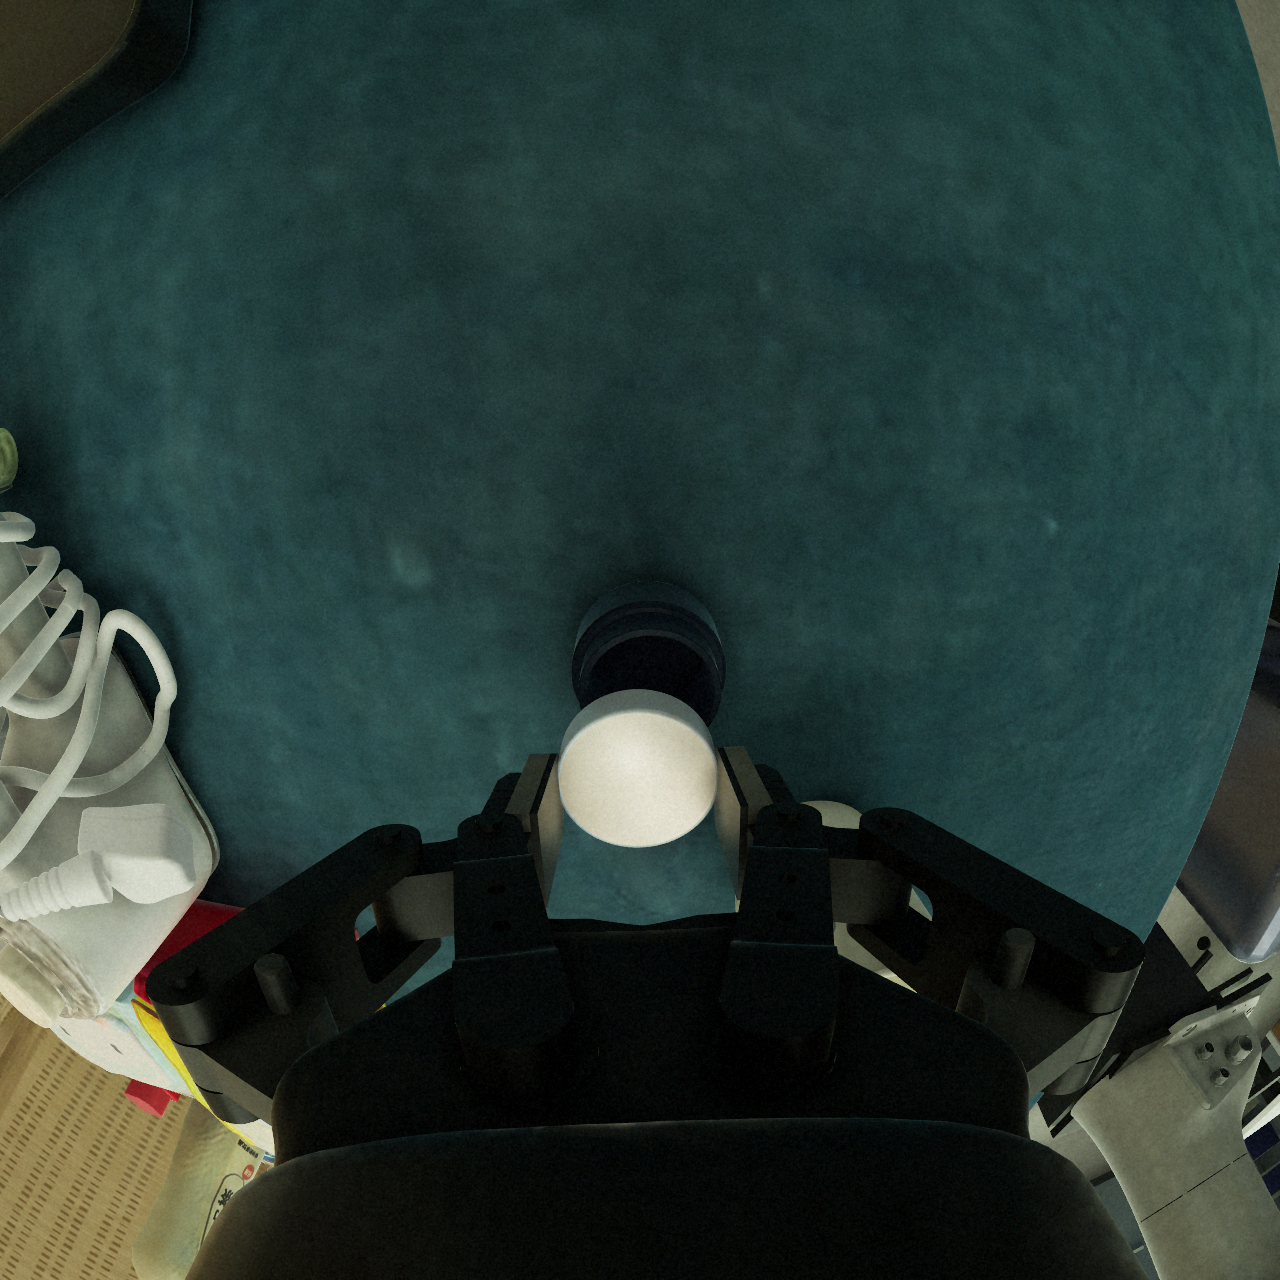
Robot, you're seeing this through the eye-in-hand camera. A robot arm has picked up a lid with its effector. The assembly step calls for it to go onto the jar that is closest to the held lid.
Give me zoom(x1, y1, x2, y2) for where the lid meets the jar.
zoom(470, 490, 890, 910)
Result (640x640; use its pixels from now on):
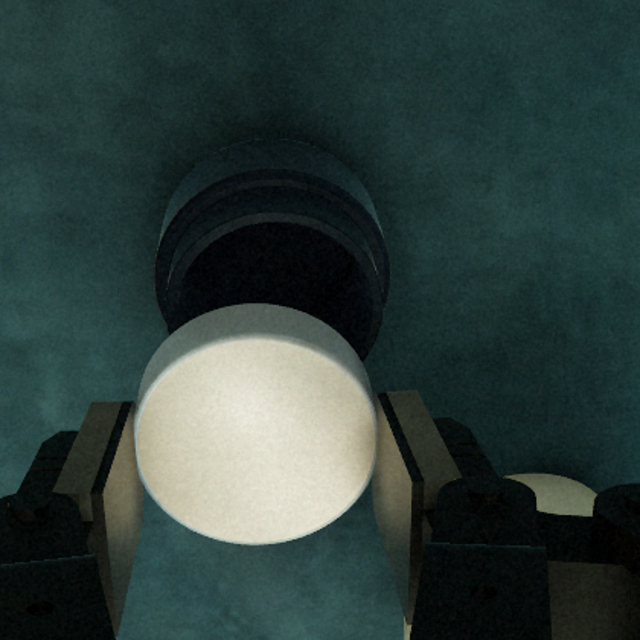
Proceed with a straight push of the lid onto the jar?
Not yet. Tilt the lid's rear end 4° away from the camera, pivoting on its leading end. Move the lid 4 mm right and 17 mm toward the camera. Then slide it straight on.
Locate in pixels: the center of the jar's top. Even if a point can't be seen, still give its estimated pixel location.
[274, 312]
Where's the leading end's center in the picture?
[255, 410]
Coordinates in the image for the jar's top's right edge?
[384, 309]
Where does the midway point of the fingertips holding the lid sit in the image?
[257, 466]
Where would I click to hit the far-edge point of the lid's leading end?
[258, 506]
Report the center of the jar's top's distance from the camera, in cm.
15.9 cm
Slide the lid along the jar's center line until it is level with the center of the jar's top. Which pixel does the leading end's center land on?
[255, 402]
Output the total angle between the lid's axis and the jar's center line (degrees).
4°
